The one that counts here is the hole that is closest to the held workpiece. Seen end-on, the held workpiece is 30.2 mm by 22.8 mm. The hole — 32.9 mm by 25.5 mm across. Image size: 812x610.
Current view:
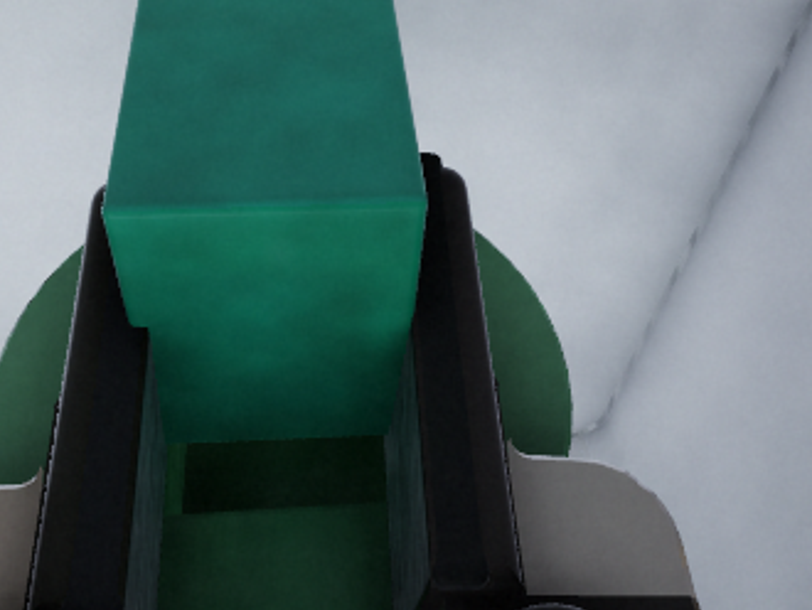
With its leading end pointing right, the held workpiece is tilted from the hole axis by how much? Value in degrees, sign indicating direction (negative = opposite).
-1

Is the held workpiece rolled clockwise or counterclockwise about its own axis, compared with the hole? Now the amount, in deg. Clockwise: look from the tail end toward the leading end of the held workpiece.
0°

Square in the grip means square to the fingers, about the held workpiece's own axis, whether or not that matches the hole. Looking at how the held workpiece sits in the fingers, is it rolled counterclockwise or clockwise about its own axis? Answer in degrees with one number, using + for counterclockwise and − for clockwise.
1

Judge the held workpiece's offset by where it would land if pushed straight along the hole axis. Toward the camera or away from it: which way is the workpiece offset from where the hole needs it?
Away

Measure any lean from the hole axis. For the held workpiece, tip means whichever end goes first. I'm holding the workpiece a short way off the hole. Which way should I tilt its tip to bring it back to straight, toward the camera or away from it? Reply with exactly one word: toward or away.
toward

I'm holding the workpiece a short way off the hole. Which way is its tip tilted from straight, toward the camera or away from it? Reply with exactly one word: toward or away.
away
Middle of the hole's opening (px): (280, 366)
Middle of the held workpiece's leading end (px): (278, 310)
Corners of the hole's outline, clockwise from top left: (175, 259), (380, 249), (412, 500), (152, 516)
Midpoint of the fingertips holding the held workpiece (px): (278, 239)
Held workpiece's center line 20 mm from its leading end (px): (271, 177)
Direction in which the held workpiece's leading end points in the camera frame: [-0.01, 0.72, 0.70]
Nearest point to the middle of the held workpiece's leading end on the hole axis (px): (276, 316)
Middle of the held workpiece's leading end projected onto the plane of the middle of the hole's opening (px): (282, 360)
